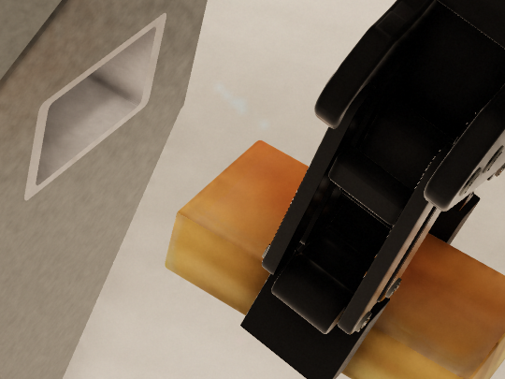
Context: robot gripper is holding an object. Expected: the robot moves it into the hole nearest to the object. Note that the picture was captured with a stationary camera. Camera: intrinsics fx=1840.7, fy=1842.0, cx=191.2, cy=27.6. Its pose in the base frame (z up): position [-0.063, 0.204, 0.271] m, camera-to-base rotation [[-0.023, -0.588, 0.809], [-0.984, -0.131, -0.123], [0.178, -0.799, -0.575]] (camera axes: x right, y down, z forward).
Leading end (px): (211, 200)
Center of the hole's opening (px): (97, 104)
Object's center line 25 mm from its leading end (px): (325, 267)
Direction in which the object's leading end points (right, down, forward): [-0.82, -0.44, 0.35]
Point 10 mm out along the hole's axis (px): (140, 128)
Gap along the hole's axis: 27.6 mm
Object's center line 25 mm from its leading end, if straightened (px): (326, 266)
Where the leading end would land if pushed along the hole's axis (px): (90, 132)

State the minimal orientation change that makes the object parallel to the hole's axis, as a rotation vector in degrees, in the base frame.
[0, 0, 0]

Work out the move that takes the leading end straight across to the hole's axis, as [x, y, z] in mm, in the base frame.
[0.4, -0.3, 6.5]

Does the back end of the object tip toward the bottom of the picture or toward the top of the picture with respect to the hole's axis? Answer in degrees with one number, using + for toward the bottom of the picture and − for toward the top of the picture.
0

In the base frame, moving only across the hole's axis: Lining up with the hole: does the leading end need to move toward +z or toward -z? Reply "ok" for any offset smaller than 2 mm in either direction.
+z

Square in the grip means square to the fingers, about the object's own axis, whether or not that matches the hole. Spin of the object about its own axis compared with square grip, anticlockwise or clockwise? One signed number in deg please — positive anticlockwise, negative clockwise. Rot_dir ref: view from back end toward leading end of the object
1

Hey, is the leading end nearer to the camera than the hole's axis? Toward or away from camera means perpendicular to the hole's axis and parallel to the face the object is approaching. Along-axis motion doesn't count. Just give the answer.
No

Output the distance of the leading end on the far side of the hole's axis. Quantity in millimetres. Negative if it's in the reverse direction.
4.0
